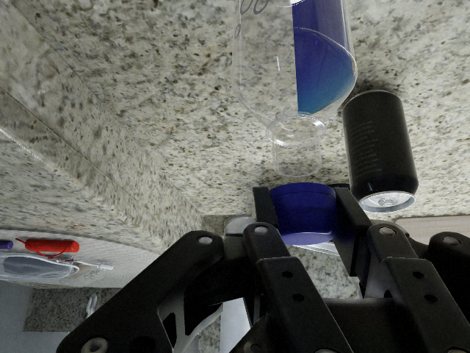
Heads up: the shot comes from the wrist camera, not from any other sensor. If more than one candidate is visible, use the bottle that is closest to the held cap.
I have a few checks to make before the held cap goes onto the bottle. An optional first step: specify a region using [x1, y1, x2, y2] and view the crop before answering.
[170, 20, 420, 270]
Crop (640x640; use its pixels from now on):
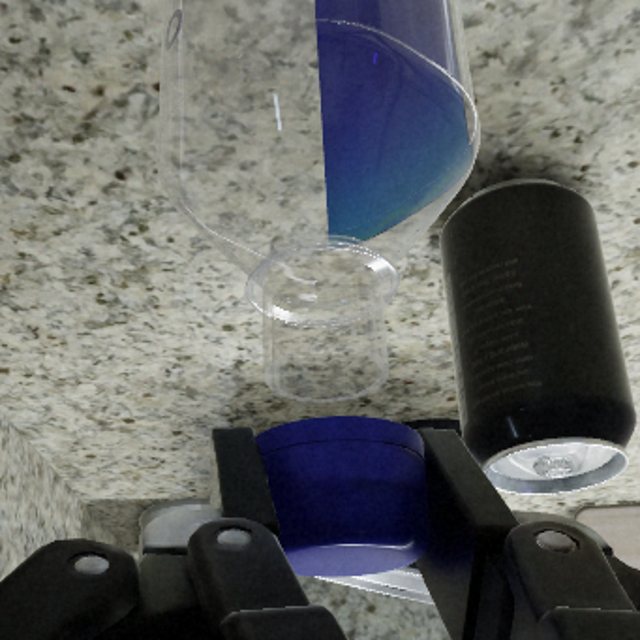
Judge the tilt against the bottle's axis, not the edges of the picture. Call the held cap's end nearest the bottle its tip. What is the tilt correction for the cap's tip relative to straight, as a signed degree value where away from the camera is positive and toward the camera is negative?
+3.5°
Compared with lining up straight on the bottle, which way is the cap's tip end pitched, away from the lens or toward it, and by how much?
Toward the lens, 3.5°
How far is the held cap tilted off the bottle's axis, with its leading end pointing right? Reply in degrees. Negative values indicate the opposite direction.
-0.5
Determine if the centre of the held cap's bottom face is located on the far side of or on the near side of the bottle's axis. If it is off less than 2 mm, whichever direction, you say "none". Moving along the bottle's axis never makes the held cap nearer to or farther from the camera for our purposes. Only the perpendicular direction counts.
Near side
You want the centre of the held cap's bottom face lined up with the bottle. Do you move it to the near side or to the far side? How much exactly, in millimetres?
23 mm to the far side
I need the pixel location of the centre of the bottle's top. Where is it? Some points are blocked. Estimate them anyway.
(326, 375)
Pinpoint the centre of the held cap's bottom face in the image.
(332, 447)
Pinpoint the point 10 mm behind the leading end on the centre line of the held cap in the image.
(336, 503)
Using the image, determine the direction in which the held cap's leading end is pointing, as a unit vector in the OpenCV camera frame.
[0.01, -0.92, 0.38]
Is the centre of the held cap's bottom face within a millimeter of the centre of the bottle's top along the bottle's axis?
No
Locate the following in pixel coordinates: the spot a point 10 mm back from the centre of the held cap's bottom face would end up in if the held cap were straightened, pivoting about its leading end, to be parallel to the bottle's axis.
(335, 502)
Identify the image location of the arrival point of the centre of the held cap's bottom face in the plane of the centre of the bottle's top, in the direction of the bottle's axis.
(325, 317)
